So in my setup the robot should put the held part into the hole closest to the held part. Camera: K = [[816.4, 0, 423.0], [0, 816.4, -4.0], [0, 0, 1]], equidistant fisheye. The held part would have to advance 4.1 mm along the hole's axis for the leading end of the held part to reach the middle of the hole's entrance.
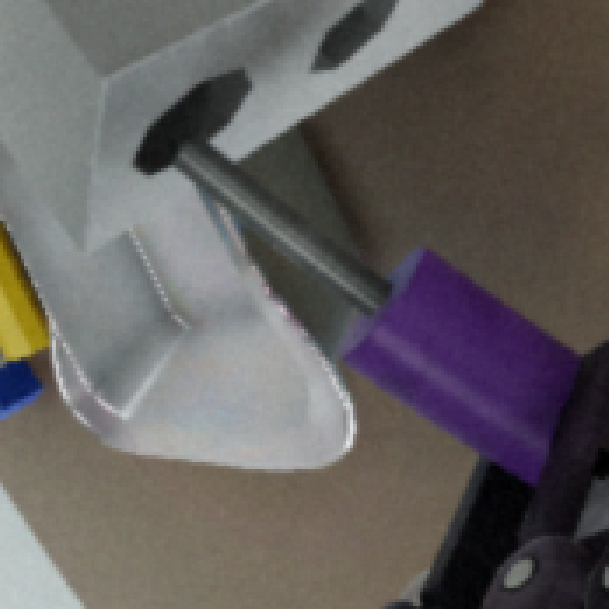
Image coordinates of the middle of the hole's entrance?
(193, 123)
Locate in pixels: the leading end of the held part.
(182, 146)
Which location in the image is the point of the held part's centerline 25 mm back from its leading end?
(319, 255)
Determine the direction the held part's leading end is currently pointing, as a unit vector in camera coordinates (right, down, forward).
[-0.79, -0.61, 0.04]
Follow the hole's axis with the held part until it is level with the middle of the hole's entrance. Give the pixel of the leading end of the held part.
(165, 125)
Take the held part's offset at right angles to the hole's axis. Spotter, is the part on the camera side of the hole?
Yes
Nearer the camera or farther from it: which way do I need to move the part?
Farther from it.
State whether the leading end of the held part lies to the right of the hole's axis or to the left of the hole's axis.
Left
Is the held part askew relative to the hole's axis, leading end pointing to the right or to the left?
Left
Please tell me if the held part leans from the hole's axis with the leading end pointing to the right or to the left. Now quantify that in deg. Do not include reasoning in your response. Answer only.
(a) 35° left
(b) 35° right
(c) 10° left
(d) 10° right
c
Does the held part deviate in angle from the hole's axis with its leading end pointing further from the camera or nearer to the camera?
Nearer
